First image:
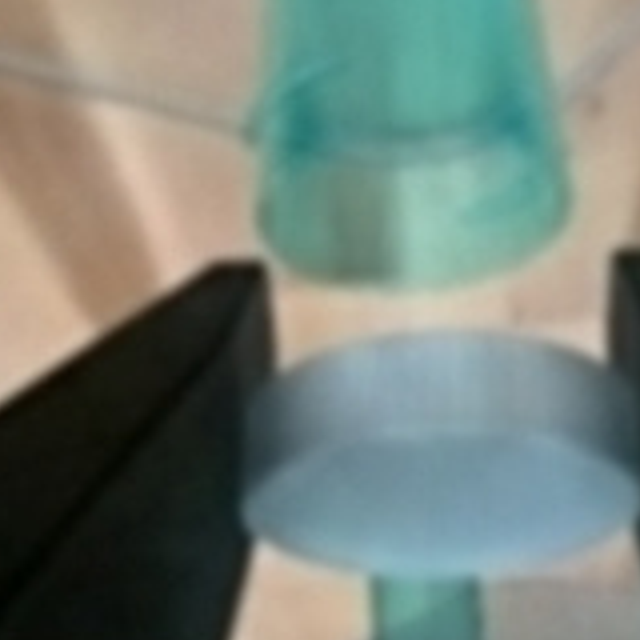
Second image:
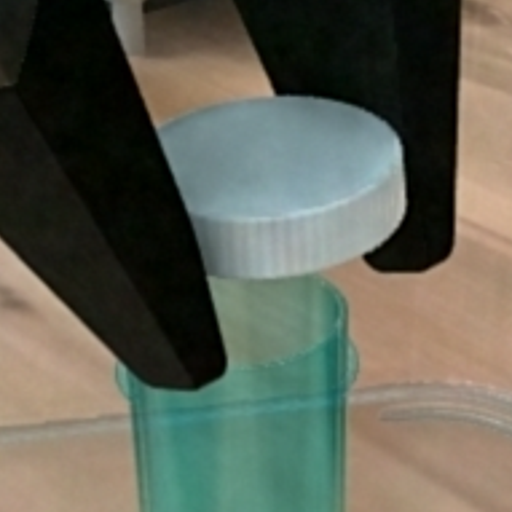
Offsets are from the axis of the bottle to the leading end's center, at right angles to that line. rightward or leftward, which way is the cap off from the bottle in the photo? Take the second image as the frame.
rightward

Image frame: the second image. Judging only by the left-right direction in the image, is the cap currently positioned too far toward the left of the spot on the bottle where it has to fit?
No

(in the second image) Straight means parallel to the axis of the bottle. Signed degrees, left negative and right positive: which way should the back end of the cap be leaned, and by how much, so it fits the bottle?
+4°

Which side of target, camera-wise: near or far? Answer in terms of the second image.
Near.
